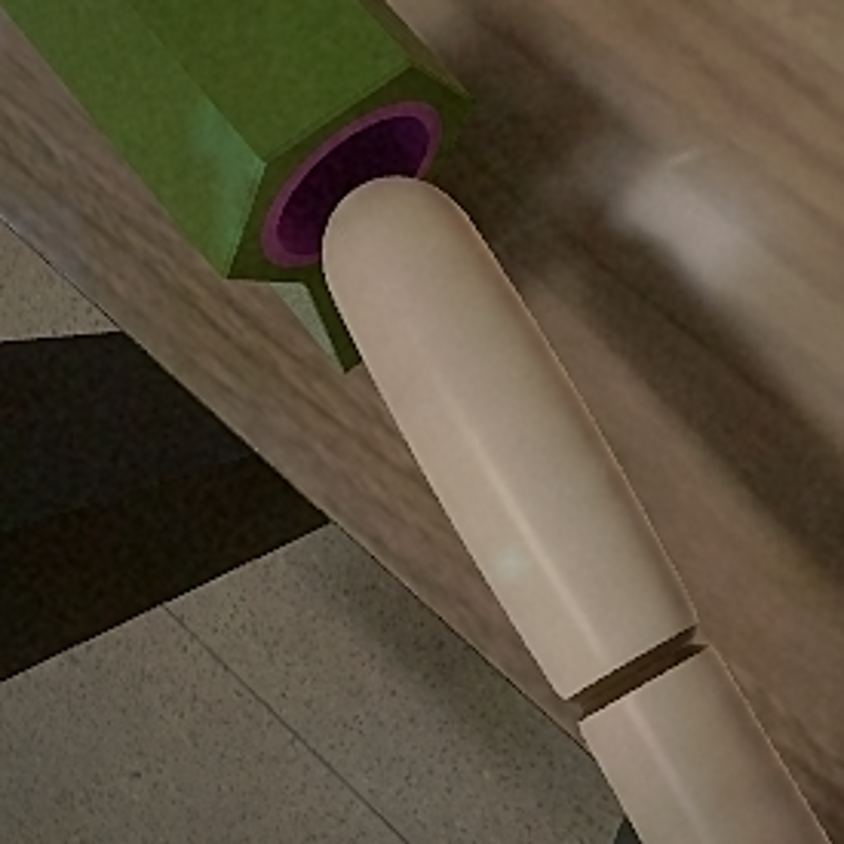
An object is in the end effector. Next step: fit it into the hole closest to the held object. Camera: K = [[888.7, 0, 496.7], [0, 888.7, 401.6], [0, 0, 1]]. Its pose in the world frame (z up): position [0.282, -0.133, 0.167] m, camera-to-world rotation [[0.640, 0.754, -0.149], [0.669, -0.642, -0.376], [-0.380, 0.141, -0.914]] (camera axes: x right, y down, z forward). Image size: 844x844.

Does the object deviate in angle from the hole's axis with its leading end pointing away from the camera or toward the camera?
away

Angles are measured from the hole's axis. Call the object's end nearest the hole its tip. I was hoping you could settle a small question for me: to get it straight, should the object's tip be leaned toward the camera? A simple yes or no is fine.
Yes

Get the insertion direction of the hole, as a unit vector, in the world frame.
[-1.00, 0.00, 0.00]

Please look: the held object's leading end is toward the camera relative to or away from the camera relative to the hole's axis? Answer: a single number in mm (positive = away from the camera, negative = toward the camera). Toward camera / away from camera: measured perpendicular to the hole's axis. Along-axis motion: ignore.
-0.2

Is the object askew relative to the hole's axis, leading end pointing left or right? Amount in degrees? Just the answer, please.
right, 9 degrees

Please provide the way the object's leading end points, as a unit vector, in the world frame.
[-0.97, 0.08, -0.24]

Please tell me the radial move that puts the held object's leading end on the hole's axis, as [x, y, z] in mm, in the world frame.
[0.0, -0.3, -0.1]
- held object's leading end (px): [367, 199]
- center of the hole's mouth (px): [355, 188]
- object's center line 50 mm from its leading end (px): [605, 616]
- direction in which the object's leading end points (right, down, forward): [-0.47, -0.82, 0.33]
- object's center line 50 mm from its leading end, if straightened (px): [679, 562]
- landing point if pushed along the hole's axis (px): [356, 186]
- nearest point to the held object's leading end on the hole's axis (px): [366, 201]
